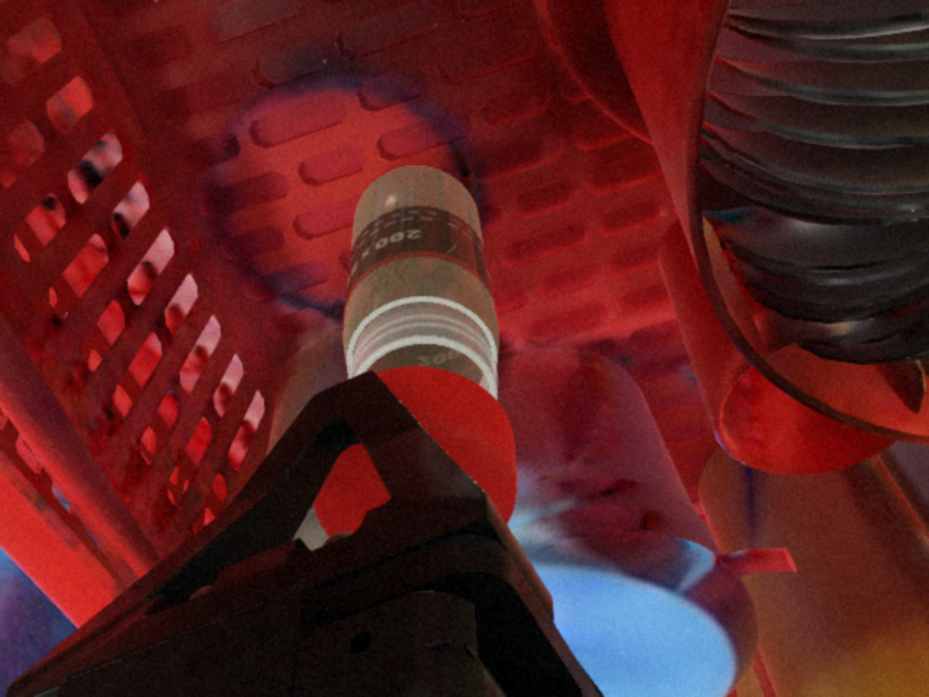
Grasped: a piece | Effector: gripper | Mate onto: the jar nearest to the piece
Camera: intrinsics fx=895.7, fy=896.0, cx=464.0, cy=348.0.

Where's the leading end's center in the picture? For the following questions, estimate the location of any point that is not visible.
[415, 447]
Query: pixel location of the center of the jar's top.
[423, 400]
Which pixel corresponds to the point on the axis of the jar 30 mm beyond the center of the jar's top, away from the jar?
[427, 487]
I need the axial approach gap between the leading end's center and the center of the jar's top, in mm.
17 mm
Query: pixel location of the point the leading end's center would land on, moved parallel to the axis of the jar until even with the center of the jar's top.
[413, 399]
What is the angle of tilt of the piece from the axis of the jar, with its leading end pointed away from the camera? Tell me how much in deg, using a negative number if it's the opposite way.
0
